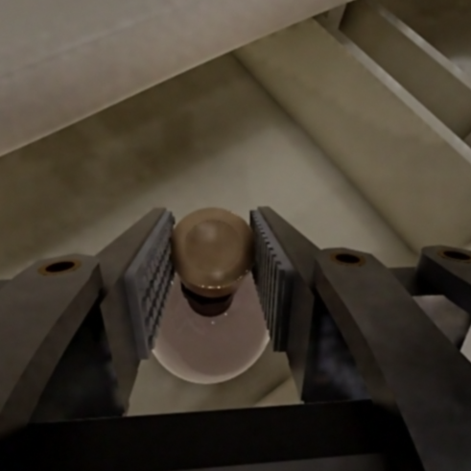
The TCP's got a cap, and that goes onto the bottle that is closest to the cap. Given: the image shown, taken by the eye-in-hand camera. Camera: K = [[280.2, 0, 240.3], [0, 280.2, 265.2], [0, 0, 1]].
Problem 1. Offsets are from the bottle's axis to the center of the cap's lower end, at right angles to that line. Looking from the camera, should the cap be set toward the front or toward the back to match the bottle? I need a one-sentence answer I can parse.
It should be set toward the front.

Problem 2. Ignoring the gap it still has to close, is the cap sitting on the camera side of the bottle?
No

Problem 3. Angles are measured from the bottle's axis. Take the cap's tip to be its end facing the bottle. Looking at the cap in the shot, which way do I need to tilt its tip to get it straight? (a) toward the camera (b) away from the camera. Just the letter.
a

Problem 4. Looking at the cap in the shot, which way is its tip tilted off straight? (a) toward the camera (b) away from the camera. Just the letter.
b

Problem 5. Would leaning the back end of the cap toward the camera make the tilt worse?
Yes

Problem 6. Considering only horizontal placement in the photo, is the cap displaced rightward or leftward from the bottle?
It's displaced rightward.

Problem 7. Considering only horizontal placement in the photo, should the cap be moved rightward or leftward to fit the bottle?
It should be moved leftward.

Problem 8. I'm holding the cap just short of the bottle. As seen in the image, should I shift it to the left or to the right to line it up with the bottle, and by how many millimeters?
To the left, 1.8 mm
